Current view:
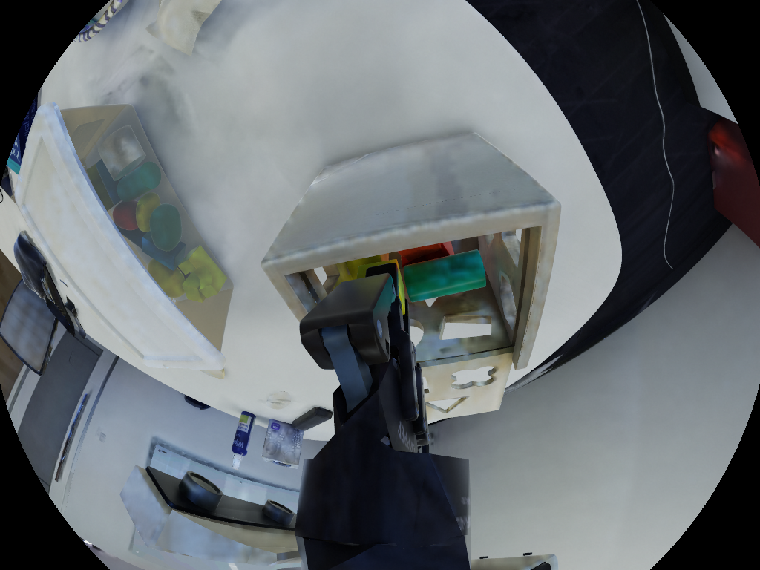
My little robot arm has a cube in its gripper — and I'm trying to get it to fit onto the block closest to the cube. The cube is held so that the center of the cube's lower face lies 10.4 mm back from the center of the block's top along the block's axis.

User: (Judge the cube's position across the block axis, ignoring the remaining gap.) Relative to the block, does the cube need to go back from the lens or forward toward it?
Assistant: Back from the lens, 3.1 mm.
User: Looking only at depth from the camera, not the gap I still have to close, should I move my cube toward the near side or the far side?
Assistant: Toward the far side.
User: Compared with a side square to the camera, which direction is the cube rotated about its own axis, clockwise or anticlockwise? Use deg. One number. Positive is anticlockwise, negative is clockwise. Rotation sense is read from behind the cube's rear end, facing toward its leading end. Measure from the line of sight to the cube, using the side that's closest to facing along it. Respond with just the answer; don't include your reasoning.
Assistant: 16.5
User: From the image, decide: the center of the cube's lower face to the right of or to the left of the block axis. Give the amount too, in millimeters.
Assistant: Right, 12.8 mm
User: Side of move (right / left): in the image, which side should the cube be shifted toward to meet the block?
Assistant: Left
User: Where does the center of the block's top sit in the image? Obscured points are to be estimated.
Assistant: (366, 270)
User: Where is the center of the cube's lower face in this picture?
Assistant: (382, 277)
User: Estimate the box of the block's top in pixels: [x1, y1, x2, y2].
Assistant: [343, 252, 388, 286]
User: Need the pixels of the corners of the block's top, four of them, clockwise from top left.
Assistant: (343, 260), (378, 252), (388, 279), (355, 286)
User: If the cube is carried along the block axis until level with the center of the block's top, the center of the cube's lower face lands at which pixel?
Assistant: (382, 268)
